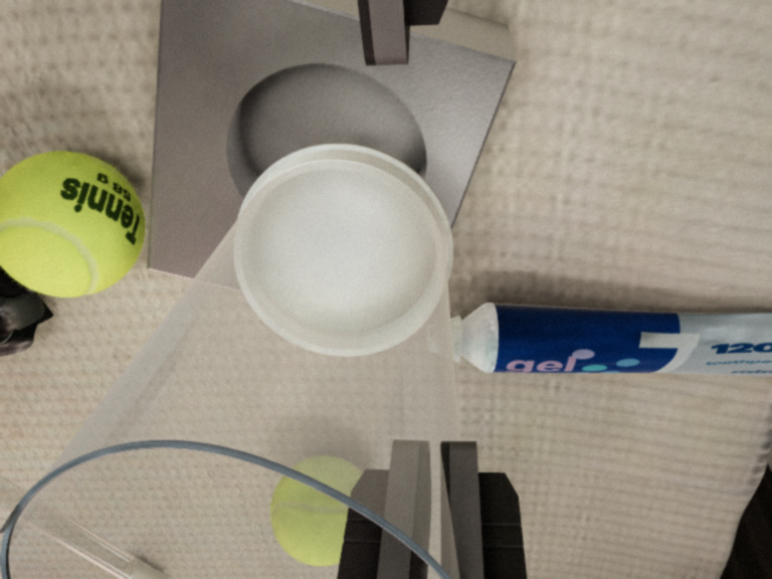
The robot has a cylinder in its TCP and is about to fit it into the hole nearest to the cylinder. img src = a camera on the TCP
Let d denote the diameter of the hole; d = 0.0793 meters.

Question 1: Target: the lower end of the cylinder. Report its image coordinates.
(344, 249)
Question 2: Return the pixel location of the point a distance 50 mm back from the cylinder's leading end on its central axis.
(320, 316)
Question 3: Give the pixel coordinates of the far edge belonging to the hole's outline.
(308, 242)
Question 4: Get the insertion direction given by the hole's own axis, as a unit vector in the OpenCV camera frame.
[0.07, -0.61, 0.79]
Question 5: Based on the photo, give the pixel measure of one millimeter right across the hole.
2.6
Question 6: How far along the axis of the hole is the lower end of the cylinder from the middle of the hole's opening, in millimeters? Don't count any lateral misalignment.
43 mm
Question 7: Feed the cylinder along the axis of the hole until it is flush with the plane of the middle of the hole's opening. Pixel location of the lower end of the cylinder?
(356, 189)
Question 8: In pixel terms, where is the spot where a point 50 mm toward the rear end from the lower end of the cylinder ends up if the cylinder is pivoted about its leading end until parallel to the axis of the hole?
(325, 344)
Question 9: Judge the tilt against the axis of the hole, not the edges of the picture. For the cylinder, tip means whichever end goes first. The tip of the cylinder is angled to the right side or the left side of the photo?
It is angled to the right side.
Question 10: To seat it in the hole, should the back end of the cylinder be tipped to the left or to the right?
right
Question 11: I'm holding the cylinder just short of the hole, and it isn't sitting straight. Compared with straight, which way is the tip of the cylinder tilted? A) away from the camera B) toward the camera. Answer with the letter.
A
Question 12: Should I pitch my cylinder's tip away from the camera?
No.
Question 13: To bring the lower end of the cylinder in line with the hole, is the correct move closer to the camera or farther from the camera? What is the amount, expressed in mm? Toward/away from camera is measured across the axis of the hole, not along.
closer, 8 mm
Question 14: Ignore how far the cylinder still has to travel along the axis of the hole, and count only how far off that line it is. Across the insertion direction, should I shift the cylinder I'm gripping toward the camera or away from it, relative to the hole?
I should shift it toward the camera.
